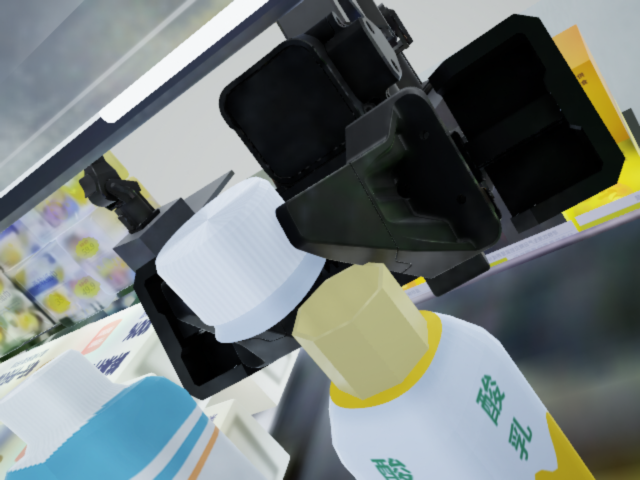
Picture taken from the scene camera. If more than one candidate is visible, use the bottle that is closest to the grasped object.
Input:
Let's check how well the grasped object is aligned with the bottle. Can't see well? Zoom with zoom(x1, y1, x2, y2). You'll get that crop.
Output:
zoom(170, 160, 490, 480)
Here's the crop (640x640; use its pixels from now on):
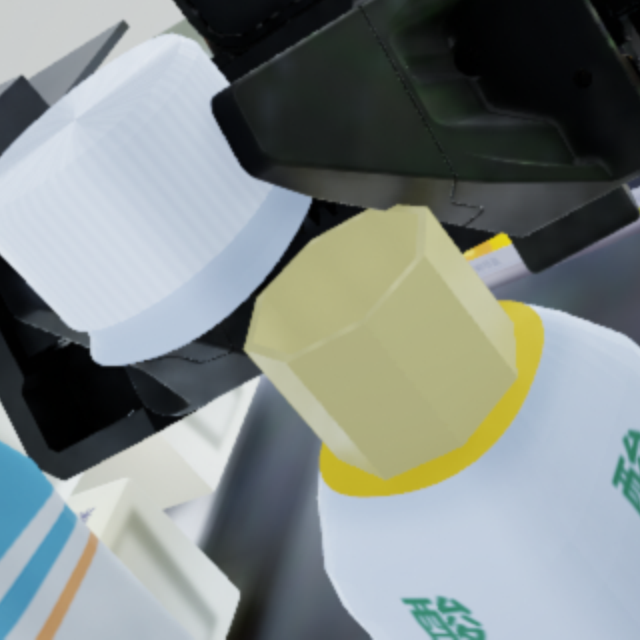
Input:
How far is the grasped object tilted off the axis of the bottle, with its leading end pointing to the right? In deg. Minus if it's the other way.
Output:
1
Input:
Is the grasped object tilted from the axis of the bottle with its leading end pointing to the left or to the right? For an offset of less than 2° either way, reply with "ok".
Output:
ok
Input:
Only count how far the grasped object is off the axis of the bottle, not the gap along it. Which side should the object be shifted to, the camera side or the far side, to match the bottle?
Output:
The camera side, 6.0 mm.
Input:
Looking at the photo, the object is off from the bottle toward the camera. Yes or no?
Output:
No
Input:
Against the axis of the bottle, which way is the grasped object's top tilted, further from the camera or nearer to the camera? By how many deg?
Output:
0°
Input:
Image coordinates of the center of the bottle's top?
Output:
(334, 278)
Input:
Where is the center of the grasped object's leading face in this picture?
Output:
(201, 264)
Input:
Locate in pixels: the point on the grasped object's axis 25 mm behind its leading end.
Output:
(82, 127)
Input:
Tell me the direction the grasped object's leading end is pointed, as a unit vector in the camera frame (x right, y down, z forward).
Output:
[0.59, 0.73, 0.34]
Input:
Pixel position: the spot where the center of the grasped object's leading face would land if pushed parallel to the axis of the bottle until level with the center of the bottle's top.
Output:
(252, 324)
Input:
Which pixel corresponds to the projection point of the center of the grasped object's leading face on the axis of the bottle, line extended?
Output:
(284, 216)
